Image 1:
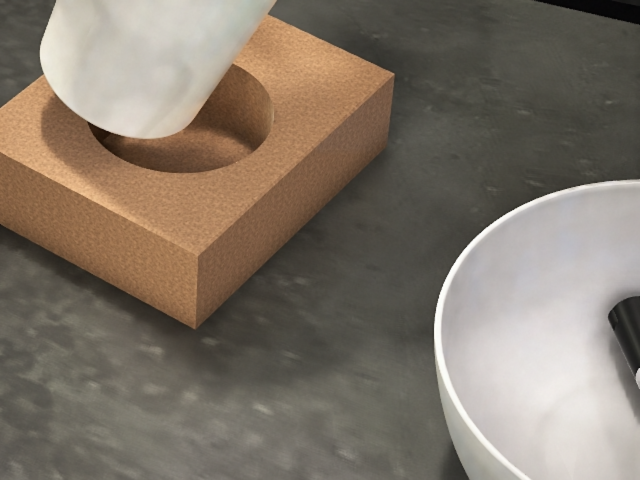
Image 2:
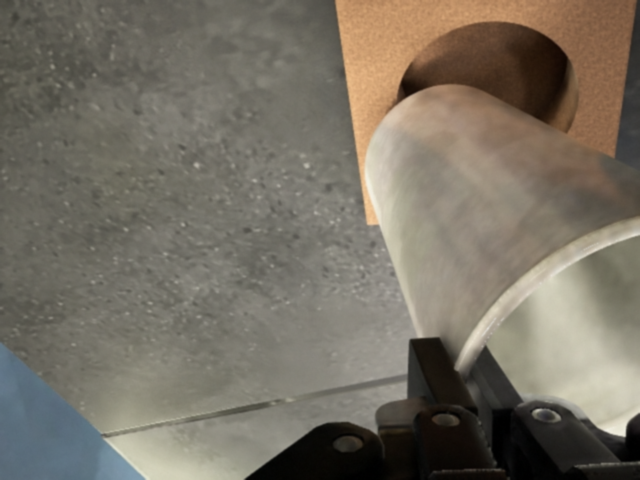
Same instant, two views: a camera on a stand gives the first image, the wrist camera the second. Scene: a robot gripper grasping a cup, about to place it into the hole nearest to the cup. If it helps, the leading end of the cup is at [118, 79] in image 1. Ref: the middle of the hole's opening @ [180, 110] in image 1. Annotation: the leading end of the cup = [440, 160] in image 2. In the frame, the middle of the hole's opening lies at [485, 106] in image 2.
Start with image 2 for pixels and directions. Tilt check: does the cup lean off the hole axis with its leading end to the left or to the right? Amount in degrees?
18 degrees left
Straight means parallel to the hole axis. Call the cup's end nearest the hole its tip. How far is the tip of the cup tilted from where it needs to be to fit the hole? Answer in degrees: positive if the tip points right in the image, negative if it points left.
-18°
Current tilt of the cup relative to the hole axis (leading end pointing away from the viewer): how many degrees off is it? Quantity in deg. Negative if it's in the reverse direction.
11
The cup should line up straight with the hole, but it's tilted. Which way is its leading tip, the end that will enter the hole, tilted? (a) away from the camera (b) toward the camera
a
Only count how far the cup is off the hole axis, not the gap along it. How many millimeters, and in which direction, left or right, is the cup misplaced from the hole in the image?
19 mm, left
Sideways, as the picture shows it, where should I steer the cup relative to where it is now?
Further right
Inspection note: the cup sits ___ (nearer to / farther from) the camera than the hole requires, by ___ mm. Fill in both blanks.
Farther from, 15 mm
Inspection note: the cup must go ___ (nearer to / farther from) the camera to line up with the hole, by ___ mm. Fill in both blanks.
Nearer to, 15 mm
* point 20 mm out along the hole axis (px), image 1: [181, 70]
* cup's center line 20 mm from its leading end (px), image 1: [137, 42]
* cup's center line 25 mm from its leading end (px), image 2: [460, 183]
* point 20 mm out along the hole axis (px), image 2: [487, 132]
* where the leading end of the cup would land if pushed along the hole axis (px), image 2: [440, 139]
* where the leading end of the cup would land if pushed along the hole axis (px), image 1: [118, 110]
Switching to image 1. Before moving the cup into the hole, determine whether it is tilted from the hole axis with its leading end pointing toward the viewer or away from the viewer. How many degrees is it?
3 degrees away
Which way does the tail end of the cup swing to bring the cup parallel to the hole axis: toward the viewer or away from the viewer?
away
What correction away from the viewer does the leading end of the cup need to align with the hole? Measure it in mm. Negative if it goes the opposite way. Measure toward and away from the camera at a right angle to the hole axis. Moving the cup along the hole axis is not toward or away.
1
